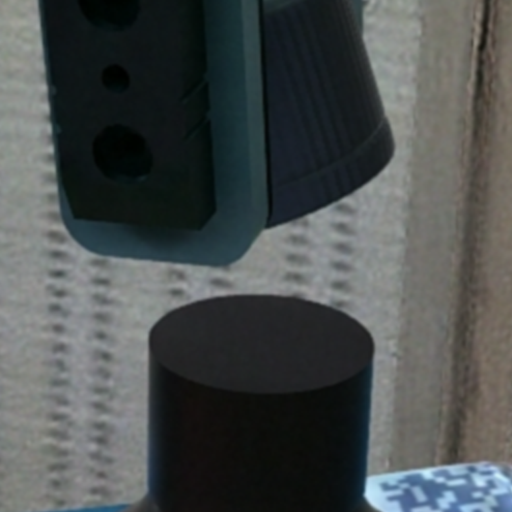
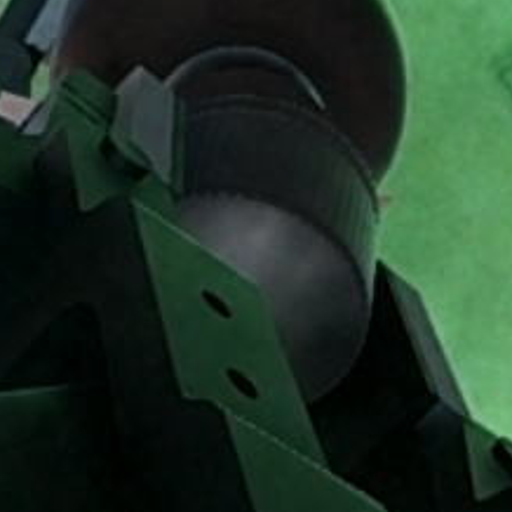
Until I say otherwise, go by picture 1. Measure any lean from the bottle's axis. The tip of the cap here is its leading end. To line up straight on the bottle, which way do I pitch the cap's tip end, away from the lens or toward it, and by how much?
Away from the lens, 3°
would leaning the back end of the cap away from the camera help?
no
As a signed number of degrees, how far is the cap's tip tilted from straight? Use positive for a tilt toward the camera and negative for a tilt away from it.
+3°
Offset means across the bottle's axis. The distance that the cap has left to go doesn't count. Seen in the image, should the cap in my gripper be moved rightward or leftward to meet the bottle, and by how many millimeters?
Rightward, 1 mm
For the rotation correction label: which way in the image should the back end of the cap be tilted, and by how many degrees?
Right, 19°
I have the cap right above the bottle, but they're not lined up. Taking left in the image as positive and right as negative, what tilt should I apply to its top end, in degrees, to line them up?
-19°
